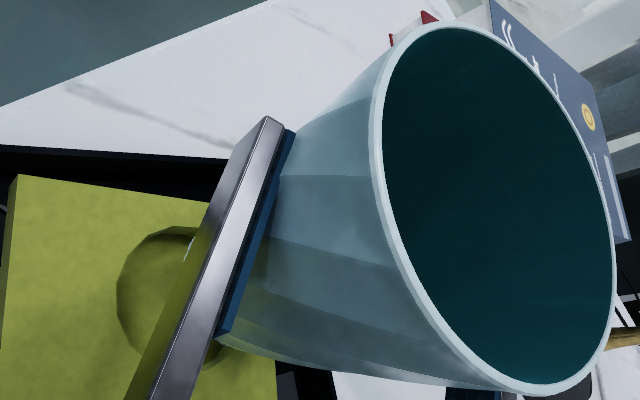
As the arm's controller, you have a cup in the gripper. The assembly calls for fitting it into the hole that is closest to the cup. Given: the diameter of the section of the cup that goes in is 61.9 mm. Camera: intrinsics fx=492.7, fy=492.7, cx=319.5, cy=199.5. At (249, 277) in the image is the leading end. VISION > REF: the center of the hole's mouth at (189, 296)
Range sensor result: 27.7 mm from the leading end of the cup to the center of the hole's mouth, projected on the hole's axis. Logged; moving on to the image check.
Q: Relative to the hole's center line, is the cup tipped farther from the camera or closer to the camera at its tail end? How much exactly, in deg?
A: 6.9° closer

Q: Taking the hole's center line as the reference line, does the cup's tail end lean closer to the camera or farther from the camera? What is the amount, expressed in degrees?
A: 6.9° closer

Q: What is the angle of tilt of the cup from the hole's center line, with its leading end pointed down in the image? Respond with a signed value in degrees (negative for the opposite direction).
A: -0.5

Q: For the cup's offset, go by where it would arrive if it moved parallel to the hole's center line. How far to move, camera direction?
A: 13.4 mm toward the camera.

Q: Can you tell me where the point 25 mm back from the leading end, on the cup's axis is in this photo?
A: (280, 267)

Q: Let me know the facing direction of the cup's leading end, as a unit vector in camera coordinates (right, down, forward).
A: [-0.58, 0.27, 0.77]

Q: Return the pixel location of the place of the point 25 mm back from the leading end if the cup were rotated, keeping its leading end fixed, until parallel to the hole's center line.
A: (286, 265)

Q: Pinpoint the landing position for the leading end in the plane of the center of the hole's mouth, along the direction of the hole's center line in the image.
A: (215, 289)
